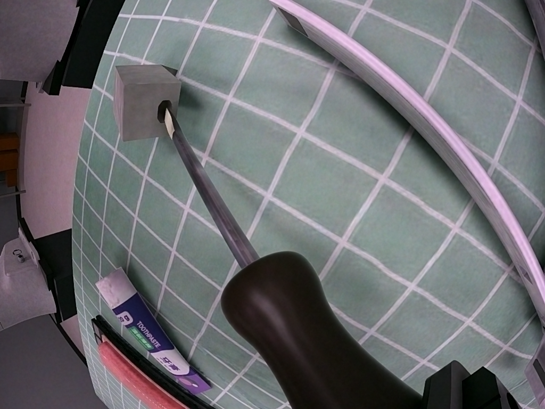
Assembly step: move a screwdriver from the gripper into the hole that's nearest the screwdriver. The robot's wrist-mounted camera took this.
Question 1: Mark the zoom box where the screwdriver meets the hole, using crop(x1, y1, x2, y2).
crop(130, 70, 230, 170)
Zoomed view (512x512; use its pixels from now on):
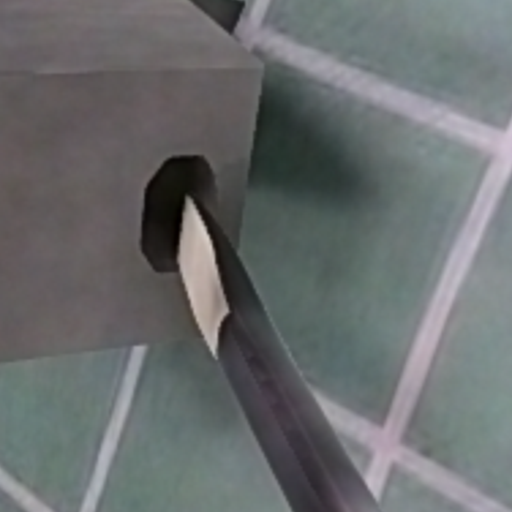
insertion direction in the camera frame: [-0.59, -0.64, 0.50]
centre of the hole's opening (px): [179, 215]
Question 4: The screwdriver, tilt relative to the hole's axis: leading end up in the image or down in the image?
down
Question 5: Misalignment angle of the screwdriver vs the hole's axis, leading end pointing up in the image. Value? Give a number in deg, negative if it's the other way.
-3
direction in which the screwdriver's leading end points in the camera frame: [-0.52, -0.64, 0.57]
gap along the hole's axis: 0.3 cm
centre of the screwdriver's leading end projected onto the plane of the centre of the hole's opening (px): [178, 217]
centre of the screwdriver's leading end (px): [185, 227]
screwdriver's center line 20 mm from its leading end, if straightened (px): [248, 311]
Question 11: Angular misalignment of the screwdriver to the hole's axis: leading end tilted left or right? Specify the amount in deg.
5° right
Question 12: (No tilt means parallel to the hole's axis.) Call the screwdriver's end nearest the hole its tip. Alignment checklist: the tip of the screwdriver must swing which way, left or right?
left
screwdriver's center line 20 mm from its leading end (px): [228, 310]
